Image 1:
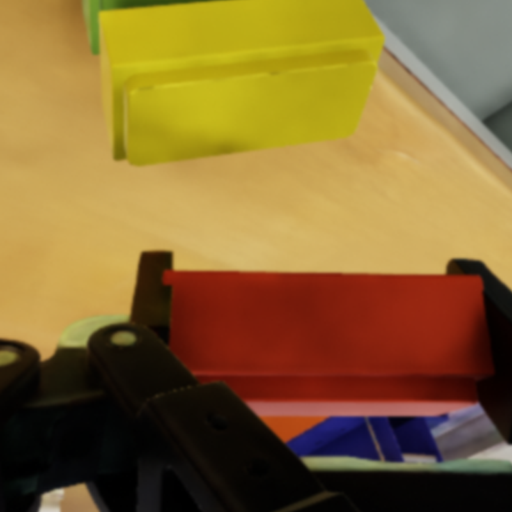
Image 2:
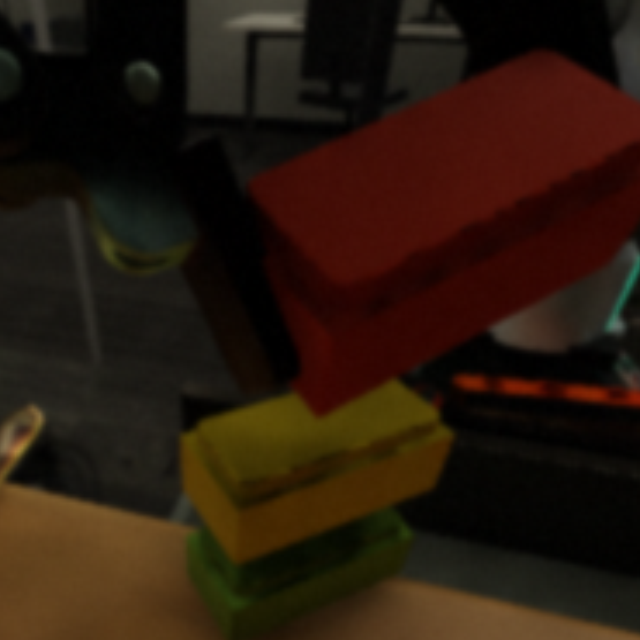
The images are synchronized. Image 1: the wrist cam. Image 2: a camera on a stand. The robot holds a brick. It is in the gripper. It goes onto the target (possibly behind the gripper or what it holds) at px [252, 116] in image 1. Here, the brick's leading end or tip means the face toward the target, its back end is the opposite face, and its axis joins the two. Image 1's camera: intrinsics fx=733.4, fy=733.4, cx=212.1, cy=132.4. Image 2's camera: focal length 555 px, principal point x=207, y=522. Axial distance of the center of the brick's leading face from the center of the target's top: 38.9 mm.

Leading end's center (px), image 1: x=309, y=292
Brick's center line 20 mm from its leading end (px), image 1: x=315, y=389
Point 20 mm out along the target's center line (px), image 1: x=277, y=183
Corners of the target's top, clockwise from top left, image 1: x=126, y=89, x=382, y=60, x=355, y=138, x=126, y=169
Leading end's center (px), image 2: x=413, y=284
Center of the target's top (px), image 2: x=319, y=419
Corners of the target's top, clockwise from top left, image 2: x=191, y=421, x=380, y=365, x=447, y=416, x=242, y=486
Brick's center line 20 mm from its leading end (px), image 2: x=446, y=178
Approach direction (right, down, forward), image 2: [0.01, 0.69, 0.72]
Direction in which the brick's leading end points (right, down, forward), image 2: [0.08, 0.42, 0.91]
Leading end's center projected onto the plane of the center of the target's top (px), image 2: x=370, y=448
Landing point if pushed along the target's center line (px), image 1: x=259, y=155

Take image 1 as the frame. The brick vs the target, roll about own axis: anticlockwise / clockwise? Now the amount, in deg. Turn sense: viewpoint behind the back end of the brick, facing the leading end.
Anticlockwise, 2 degrees

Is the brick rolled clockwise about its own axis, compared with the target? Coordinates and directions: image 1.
No

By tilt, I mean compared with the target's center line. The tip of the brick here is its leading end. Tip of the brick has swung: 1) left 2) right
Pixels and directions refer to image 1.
2

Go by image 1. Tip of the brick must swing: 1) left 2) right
1

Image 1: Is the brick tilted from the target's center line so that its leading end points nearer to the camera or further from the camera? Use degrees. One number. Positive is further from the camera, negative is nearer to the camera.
-10

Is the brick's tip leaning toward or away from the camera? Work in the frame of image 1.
It's leaning toward the camera.

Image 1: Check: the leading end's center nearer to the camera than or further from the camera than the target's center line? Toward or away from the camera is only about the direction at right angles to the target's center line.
Further

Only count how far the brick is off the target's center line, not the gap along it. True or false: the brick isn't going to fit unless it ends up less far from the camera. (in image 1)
True
